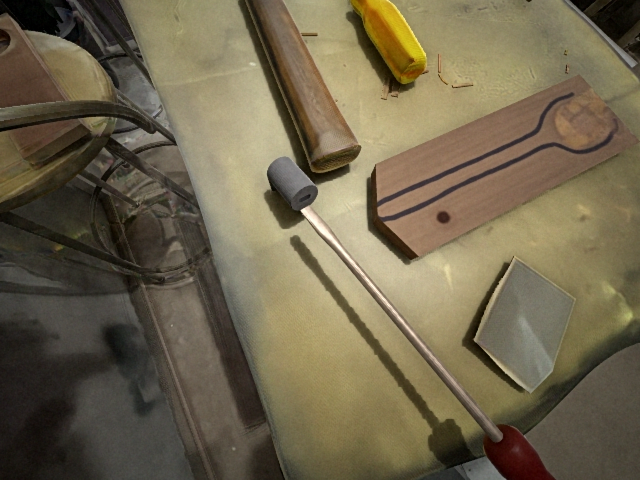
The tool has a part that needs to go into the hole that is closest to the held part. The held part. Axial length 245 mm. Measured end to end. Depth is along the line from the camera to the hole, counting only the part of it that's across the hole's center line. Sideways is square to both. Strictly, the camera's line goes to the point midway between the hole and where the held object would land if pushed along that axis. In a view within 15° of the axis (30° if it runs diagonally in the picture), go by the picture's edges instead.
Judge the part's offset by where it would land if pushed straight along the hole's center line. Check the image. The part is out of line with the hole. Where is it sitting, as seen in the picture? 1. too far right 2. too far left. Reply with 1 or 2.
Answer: 2
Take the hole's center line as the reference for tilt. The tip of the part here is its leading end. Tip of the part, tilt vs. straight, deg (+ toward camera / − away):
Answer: 11°
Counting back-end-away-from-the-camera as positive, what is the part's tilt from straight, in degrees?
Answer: 11 degrees
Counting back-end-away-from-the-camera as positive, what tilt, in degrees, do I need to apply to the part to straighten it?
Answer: -11 degrees
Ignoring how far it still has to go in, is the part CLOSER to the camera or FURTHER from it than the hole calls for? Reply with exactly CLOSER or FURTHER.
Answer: CLOSER
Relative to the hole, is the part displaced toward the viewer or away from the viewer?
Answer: Toward the viewer
